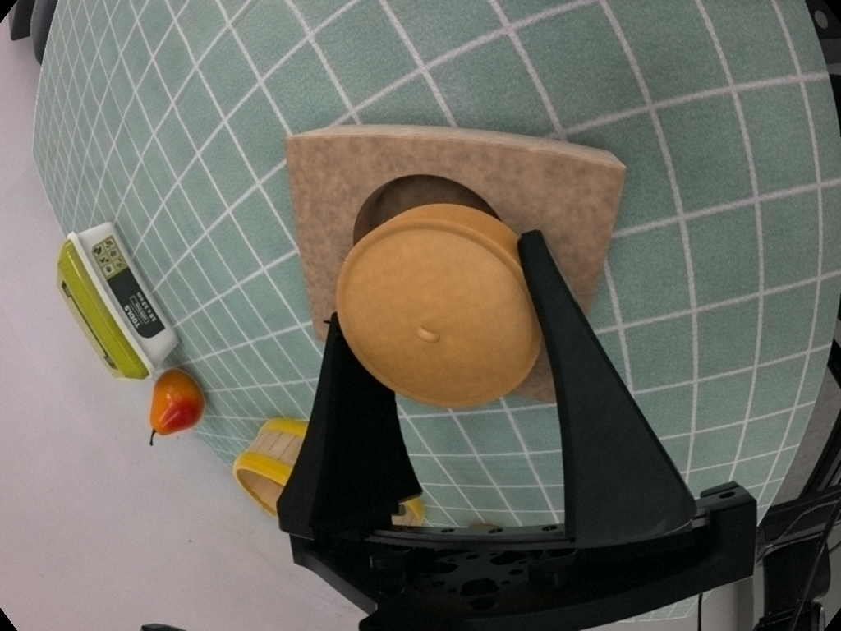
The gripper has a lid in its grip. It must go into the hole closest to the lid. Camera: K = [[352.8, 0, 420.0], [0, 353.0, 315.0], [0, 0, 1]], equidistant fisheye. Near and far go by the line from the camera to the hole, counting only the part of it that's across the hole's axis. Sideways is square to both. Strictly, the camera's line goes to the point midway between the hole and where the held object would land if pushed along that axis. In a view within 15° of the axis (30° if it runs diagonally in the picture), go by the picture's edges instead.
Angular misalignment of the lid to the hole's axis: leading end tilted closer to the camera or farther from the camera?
Farther
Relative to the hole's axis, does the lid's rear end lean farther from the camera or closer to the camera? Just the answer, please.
Closer
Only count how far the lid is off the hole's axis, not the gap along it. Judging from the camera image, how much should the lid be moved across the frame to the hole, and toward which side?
13 mm toward the left
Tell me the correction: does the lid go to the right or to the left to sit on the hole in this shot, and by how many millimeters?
To the left, 13 millimeters
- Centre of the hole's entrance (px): (427, 258)
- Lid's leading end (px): (447, 299)
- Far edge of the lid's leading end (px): (404, 357)
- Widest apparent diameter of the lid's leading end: 189 px
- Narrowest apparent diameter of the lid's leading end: 166 px
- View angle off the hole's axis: 33 degrees
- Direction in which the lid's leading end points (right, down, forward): [0.31, -0.47, 0.82]
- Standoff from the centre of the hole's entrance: 18 mm
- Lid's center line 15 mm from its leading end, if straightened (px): (432, 325)
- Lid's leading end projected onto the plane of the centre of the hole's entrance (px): (462, 273)
